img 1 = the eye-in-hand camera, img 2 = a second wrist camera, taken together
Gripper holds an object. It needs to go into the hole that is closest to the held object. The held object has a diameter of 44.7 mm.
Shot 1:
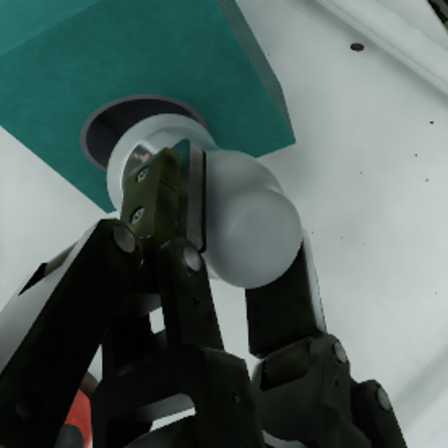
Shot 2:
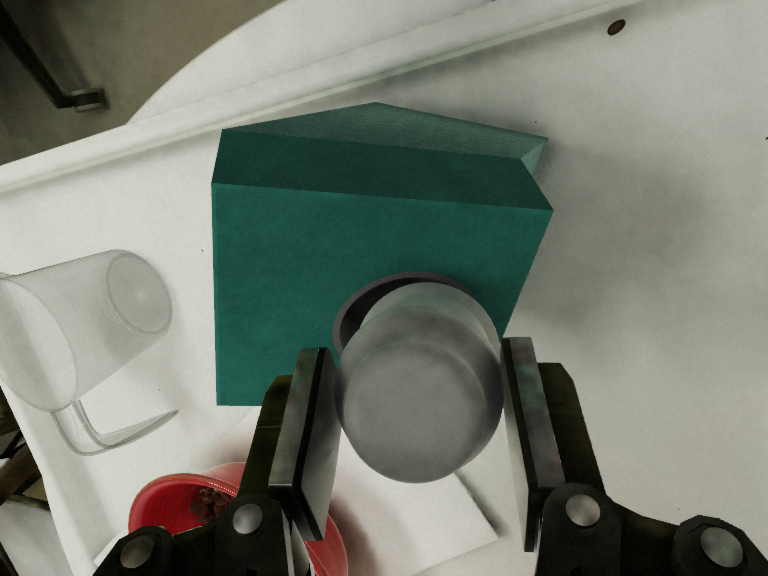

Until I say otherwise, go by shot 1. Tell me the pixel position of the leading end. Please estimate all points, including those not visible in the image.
(163,172)

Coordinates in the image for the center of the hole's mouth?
(144,140)

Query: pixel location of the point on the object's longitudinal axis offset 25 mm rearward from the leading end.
(191,192)

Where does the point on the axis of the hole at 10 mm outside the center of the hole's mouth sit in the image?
(145,160)

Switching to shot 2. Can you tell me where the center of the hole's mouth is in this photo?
(407,330)

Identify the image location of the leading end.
(427,353)

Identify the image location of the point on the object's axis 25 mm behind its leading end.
(423,370)

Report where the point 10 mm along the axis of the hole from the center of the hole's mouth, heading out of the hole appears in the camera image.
(411,351)

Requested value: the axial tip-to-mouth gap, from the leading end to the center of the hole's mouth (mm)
16.6

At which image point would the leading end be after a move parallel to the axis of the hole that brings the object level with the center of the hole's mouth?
(418,317)

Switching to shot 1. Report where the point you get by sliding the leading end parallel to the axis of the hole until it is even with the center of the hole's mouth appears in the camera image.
(160,139)

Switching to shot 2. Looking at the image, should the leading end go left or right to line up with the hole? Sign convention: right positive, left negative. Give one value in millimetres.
-4.6

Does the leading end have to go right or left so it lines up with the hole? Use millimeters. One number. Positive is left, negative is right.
4.6

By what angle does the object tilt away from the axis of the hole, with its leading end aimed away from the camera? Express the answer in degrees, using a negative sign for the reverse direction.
38.4

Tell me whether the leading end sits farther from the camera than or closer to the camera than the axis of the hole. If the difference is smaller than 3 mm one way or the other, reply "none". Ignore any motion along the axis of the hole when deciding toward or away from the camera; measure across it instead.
Closer

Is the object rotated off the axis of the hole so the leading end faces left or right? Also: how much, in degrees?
5.4° right

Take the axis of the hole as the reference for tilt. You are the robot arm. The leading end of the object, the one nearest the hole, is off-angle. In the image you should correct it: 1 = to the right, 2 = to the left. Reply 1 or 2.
2

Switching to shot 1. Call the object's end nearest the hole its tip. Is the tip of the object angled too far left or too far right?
Too far left

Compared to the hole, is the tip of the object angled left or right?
Left.

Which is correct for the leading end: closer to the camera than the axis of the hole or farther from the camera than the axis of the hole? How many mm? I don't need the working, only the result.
0.4 mm closer

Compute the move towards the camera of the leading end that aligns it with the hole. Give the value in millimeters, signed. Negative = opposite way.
-0.4
